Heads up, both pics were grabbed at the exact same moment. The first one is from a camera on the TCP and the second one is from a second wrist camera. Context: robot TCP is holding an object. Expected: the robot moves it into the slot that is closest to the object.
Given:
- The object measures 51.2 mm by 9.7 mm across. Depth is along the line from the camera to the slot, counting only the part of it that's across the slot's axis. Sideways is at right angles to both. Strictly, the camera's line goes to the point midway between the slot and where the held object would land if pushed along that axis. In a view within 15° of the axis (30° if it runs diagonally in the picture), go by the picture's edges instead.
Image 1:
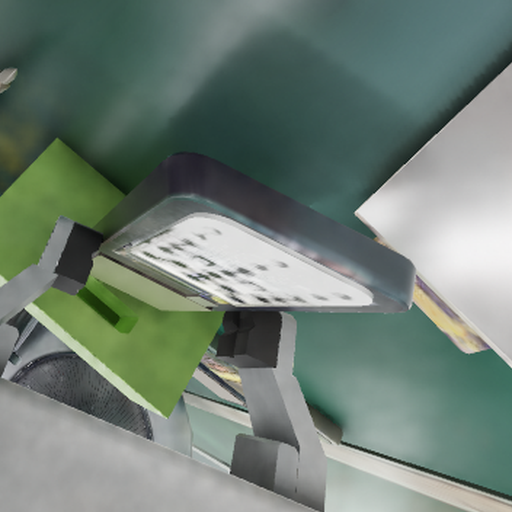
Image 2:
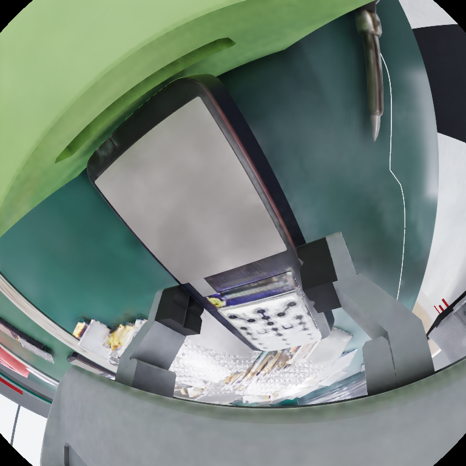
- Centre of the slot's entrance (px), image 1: (89, 289)
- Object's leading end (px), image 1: (116, 278)
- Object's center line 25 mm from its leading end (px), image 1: (132, 274)
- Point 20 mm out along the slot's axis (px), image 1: (101, 286)
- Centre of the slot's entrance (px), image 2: (135, 93)
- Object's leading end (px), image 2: (132, 116)
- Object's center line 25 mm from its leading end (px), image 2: (179, 184)
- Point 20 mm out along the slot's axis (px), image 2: (179, 162)
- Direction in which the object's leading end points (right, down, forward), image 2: [-0.50, -0.73, -0.47]
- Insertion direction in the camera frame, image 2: [-0.46, -0.72, -0.52]
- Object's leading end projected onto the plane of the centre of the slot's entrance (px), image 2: (128, 111)
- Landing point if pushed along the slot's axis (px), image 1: (115, 279)

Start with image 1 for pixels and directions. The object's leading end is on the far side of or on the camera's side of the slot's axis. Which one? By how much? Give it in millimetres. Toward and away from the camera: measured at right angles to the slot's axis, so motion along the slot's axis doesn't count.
13.6 mm to the far side

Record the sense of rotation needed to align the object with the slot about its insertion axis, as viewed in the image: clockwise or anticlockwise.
clockwise

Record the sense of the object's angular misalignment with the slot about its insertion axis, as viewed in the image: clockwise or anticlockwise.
anticlockwise

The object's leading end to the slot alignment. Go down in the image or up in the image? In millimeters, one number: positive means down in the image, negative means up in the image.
1.5

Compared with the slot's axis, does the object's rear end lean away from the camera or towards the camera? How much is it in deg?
4 degrees towards

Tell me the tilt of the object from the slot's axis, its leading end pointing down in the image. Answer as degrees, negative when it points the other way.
0

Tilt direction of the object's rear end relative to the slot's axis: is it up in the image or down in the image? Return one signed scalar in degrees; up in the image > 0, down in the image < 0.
0

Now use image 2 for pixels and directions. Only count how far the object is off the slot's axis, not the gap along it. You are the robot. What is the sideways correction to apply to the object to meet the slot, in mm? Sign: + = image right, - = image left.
+3.7 mm

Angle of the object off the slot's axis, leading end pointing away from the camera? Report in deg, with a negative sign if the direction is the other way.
4

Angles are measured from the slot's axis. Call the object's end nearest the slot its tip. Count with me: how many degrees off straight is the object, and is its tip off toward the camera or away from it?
4 degrees, away from the camera.
